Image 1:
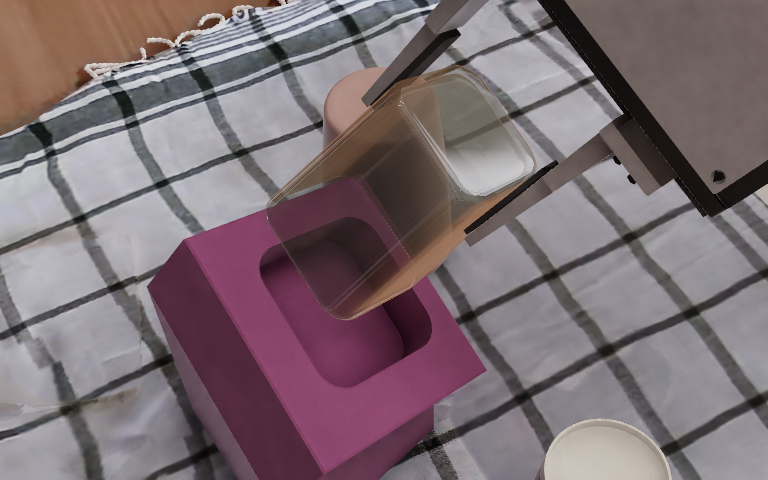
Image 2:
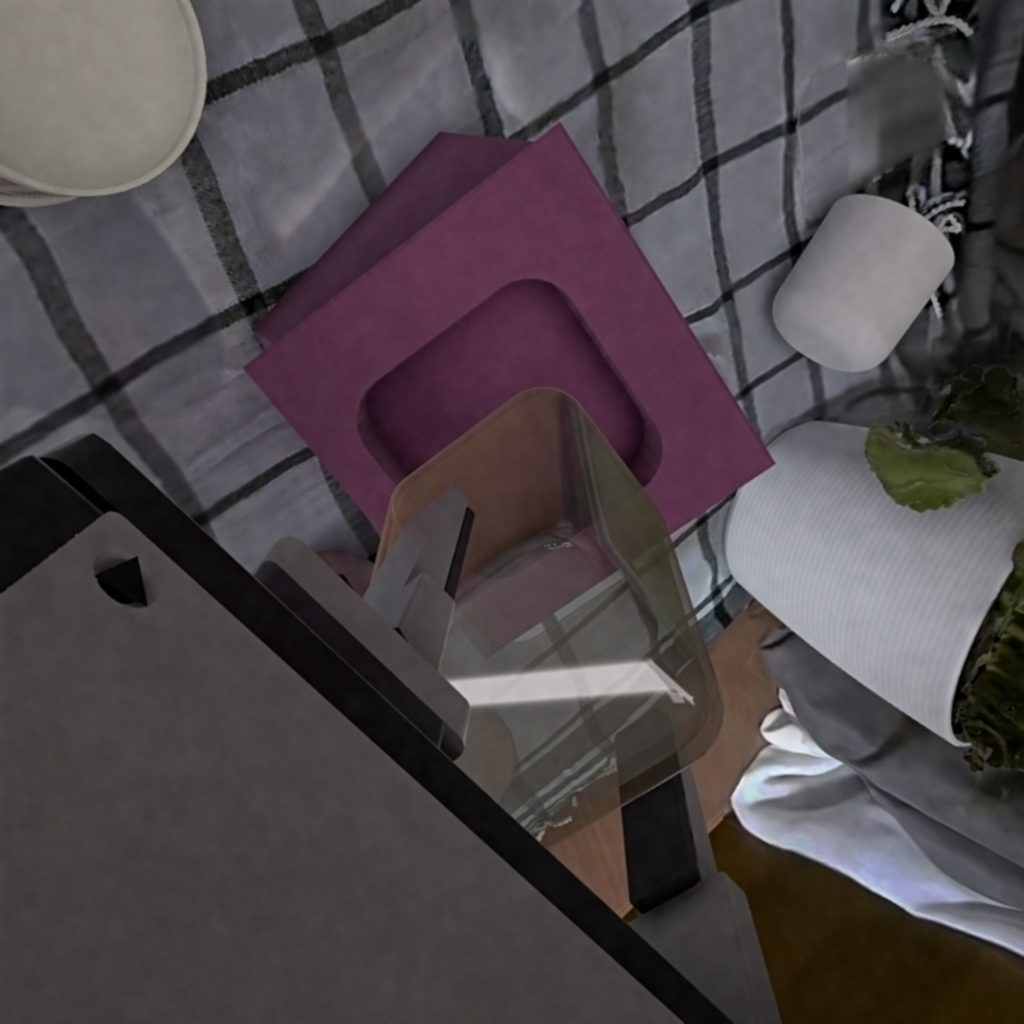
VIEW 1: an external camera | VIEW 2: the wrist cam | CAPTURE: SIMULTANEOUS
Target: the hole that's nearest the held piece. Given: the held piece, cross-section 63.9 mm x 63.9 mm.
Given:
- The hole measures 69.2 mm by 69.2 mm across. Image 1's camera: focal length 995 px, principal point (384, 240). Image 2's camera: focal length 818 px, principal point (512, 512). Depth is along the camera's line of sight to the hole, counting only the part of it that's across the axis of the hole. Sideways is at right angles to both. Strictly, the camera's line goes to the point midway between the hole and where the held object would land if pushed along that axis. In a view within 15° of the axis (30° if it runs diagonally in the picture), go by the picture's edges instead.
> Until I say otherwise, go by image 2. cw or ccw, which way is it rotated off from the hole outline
ccw
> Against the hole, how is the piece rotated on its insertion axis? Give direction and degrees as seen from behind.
Anticlockwise 1.7°
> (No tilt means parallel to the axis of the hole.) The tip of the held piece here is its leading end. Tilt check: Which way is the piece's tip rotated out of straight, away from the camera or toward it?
The tip is rotated 1.6° toward the camera.
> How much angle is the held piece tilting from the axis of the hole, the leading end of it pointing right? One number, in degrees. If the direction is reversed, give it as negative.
3.8
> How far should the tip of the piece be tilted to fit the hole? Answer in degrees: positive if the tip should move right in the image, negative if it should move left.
-3.8°
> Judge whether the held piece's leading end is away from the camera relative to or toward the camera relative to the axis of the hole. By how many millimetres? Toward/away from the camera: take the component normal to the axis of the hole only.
away, 24.7 mm
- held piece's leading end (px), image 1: (343, 243)
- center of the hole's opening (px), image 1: (348, 297)
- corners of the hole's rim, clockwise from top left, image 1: (247, 256), (362, 209), (442, 335), (333, 398)
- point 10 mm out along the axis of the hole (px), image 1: (360, 288)
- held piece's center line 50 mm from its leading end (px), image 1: (407, 185)
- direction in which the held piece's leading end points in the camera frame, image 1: [-0.55, 0.48, 0.68]
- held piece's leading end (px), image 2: (528, 523)
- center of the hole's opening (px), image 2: (512, 437)
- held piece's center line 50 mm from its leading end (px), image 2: (532, 604)
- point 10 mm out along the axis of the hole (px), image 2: (514, 445)
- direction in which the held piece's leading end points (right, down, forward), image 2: [0.00, -0.35, 0.94]
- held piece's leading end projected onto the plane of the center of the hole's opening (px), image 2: (527, 519)
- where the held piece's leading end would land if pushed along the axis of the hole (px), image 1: (339, 247)
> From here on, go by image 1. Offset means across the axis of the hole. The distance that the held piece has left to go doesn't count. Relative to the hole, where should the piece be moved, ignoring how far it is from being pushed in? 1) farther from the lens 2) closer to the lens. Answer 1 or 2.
2
